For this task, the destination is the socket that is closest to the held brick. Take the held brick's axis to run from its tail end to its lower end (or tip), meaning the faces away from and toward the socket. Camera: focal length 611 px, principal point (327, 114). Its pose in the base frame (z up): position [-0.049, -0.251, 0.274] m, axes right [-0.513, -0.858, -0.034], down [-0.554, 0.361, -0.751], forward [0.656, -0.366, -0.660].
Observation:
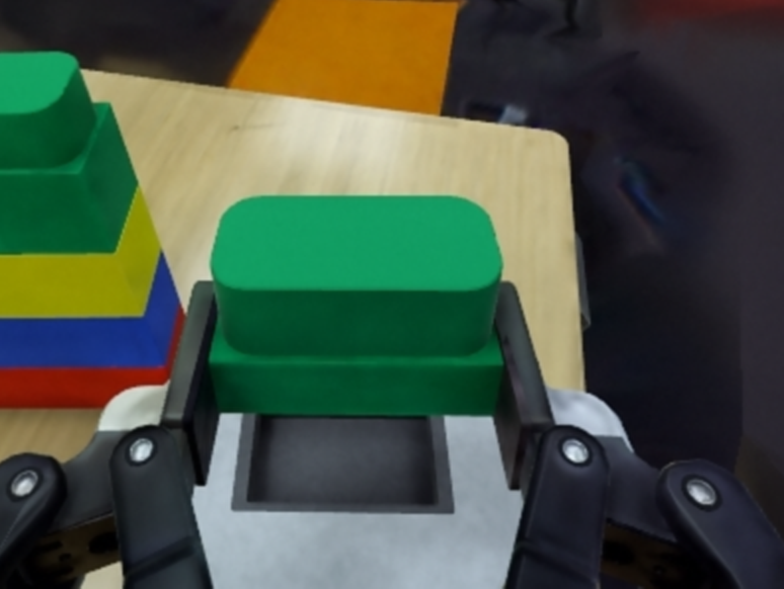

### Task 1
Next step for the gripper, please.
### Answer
Swing the held brick's tail end 9° toward the viewer, pivoting on its lower end. Move the held brick 4.6 mm to the left and 11.7 mm away from the viewer. Then push it straight in.
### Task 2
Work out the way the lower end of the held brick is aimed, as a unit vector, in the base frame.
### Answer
[-0.12, 0.08, -0.99]
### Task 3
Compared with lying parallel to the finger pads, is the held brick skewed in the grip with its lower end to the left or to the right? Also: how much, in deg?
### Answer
0°
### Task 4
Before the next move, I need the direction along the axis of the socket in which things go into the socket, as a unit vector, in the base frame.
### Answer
[0.00, 0.00, -1.00]
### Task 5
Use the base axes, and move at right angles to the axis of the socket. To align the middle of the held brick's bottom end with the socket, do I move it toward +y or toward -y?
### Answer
-y
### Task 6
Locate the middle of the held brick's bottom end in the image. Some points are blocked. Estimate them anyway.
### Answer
(355, 355)
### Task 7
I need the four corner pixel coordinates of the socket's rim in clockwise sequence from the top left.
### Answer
(256, 402), (429, 403), (439, 505), (246, 502)
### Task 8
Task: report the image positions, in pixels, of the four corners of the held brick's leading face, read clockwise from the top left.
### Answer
(237, 303), (472, 304), (496, 417), (216, 413)
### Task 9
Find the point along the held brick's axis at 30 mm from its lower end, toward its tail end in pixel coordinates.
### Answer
(354, 269)
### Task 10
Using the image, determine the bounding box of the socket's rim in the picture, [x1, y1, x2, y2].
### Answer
[246, 402, 439, 505]
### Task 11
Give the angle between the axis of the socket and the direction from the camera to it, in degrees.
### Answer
20°
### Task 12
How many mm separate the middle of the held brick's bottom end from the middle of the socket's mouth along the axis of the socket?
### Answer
92.6 mm
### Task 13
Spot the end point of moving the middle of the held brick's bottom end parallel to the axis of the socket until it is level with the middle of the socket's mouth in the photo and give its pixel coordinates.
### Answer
(356, 486)
